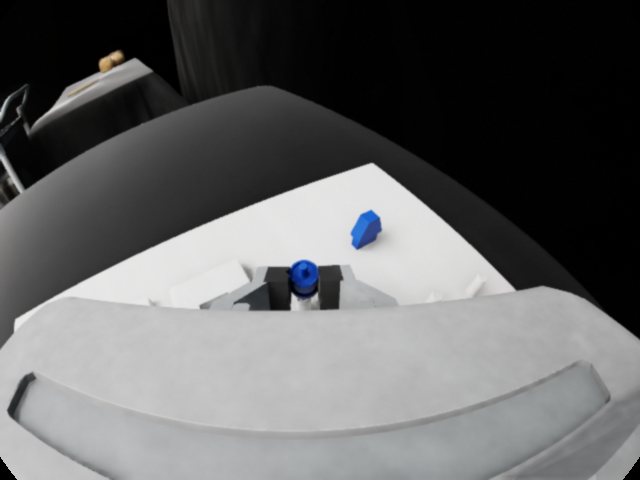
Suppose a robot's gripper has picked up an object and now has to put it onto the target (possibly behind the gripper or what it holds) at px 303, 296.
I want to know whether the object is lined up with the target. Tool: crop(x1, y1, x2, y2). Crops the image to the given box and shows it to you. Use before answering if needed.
crop(260, 230, 360, 330)
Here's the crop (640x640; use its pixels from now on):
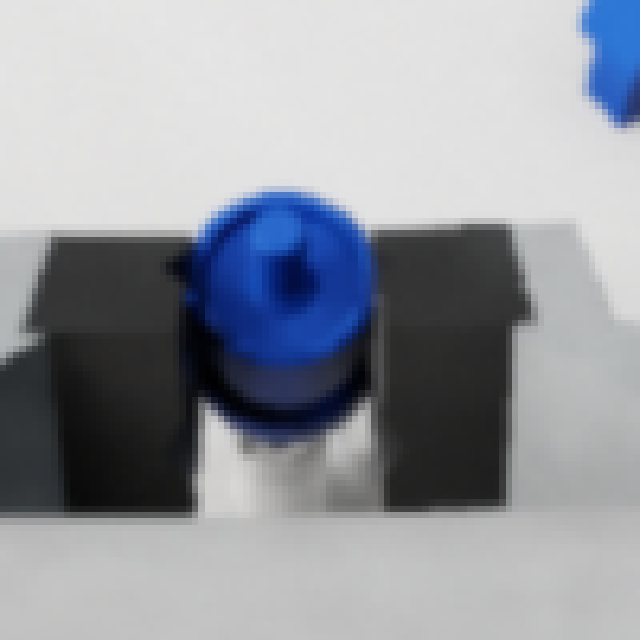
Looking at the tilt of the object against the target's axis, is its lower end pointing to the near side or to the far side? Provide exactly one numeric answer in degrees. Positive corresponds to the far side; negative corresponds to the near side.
9
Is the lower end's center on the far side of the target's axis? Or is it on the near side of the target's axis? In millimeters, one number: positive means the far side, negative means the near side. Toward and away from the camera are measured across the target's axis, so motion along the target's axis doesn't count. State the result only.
-2.2
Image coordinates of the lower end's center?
(285, 355)
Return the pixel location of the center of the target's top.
(278, 428)
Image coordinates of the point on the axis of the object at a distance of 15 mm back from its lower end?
(282, 272)
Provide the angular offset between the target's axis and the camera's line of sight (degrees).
28
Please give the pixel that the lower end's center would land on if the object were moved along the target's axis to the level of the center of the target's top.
(286, 451)
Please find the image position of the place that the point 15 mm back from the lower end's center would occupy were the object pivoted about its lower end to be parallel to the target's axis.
(285, 242)
